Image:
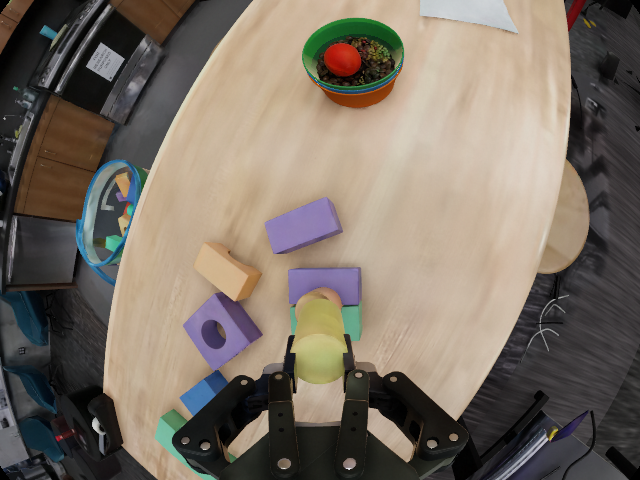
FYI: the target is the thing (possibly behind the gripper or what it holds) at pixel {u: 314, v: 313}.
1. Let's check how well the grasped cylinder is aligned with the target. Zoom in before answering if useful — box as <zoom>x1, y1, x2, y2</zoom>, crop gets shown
<zoom>250, 270, 370, 390</zoom>
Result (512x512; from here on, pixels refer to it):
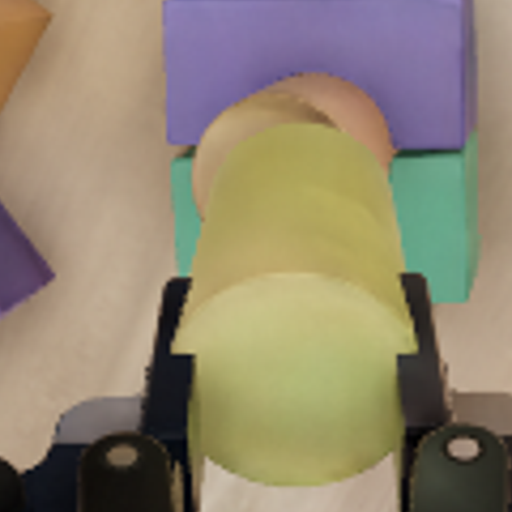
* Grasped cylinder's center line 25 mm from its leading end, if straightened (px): x=270, y=238
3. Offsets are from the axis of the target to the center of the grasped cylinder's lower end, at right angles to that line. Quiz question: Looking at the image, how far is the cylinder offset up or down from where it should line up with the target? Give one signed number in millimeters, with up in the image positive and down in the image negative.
-3.0 mm
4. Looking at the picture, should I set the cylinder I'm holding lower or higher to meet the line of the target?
higher
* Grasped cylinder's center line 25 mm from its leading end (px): x=299, y=256
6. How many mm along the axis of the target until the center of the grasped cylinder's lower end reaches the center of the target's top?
Unclear from this far: roughly 0 to 26 mm. A closer look would help.
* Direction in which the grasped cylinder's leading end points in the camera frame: [0.01, -0.09, 1.00]
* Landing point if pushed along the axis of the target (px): x=308, y=200
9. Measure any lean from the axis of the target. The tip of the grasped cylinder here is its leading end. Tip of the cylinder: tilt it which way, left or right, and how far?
12° to the right
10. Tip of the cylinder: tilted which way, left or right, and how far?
12° to the left
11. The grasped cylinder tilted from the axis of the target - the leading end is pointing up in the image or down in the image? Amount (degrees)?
8 deg up
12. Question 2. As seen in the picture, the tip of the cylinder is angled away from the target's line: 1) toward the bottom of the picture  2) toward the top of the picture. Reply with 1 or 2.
2
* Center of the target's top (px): x=274, y=184
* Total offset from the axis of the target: 7.9 mm
